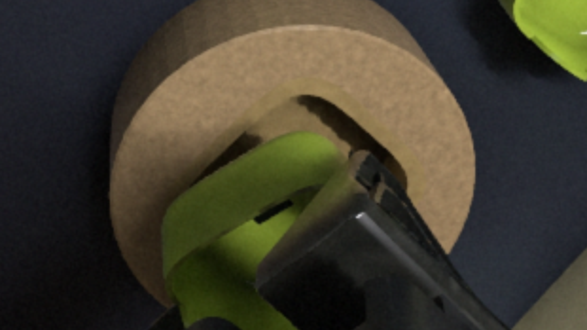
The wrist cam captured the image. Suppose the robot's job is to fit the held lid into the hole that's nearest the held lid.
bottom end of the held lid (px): (271, 206)
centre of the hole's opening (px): (295, 197)
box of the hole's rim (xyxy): [184, 95, 406, 290]
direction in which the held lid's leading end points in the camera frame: [-0.16, -0.60, 0.79]
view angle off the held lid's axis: 46 degrees
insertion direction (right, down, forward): [-0.10, -0.43, 0.90]
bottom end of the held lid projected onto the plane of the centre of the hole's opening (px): (264, 176)

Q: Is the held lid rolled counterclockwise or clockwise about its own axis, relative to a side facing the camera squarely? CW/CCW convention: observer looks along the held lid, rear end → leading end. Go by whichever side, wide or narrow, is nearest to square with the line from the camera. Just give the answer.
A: counterclockwise

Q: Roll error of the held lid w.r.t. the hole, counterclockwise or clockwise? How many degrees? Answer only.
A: 10 degrees clockwise

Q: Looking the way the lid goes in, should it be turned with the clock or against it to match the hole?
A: Against it

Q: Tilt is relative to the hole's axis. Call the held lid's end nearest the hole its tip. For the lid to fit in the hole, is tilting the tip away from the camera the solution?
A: Yes

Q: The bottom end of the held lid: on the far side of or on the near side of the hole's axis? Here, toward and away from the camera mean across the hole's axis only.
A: near side
